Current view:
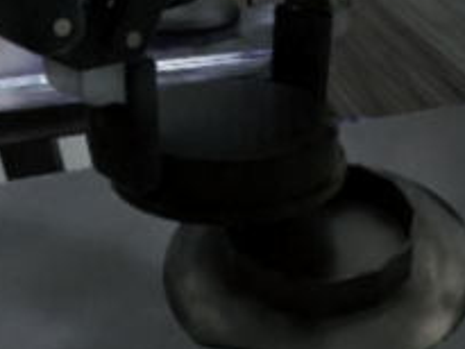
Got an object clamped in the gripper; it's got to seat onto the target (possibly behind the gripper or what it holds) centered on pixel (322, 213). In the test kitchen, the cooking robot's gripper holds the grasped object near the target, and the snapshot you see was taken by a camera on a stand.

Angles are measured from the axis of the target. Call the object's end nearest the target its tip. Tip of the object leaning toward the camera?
Yes
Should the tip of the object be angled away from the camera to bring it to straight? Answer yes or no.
yes
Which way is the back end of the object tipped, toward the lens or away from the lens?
Away from the lens
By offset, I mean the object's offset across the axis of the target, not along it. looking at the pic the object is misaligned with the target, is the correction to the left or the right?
to the right
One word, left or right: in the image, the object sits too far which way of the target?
left
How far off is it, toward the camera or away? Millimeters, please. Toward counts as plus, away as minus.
-9.7 mm
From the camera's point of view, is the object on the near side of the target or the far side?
The far side.
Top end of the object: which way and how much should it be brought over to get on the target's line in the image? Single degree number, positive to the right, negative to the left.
-4°
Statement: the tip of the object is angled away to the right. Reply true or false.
false
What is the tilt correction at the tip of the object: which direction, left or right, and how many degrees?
Right, 4°
